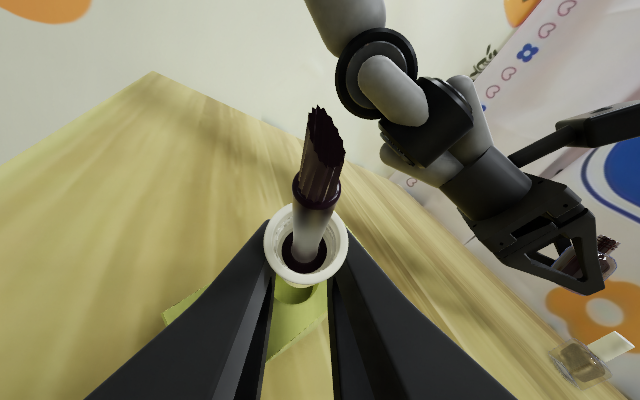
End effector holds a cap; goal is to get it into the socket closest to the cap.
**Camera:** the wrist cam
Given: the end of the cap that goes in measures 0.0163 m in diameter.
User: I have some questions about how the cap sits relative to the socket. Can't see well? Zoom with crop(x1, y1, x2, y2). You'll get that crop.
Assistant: crop(200, 150, 400, 350)
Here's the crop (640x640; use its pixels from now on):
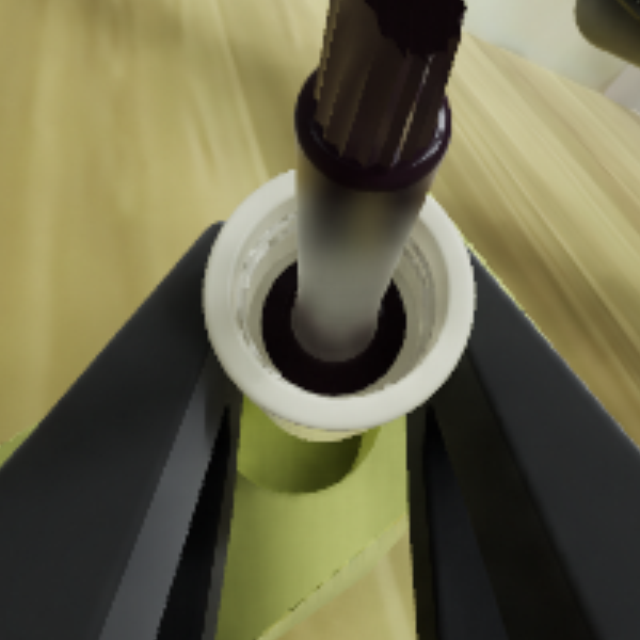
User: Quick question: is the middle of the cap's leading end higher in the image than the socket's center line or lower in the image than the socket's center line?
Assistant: Higher
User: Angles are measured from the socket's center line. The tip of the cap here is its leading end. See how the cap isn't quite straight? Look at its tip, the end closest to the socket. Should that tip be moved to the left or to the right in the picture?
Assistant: Left
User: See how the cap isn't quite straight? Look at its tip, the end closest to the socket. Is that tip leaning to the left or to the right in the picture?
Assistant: Right
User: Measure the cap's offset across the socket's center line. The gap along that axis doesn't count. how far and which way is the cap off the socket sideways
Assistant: 2.2 mm right
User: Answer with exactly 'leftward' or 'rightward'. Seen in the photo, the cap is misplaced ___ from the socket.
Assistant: rightward
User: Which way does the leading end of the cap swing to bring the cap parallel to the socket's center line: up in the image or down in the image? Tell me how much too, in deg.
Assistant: Down, 6°
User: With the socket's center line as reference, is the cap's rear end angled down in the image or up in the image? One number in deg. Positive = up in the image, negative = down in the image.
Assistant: -6
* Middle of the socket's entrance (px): (299, 401)
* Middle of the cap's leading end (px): (324, 367)
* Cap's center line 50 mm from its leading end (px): (350, 244)
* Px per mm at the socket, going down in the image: 8.6
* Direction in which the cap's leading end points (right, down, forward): [-0.10, 0.38, 0.92]
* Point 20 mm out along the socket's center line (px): (311, 363)
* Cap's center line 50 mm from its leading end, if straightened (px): (402, 156)
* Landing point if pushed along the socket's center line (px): (318, 381)
